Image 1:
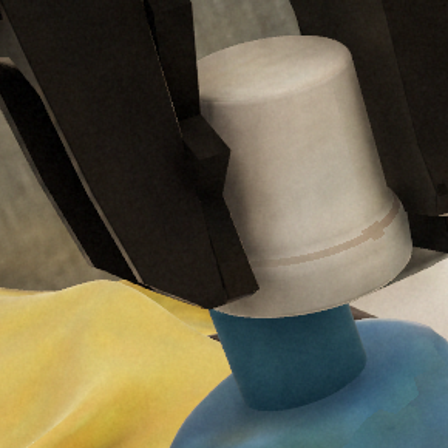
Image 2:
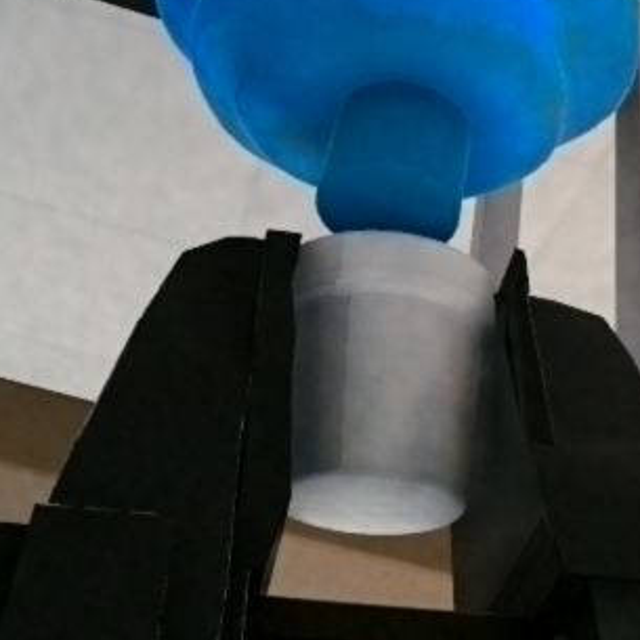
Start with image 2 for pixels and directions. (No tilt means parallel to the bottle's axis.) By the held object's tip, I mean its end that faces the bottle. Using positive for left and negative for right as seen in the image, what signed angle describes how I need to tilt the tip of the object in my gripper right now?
-6°
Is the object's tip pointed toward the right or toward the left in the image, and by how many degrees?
Toward the left, 6°
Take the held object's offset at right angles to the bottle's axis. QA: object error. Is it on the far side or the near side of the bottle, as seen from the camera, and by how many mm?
Far side, 8.5 mm
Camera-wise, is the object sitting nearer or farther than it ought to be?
farther
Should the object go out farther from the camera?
No
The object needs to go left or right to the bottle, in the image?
Left
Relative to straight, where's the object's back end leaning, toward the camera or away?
It's leaning away from the camera.
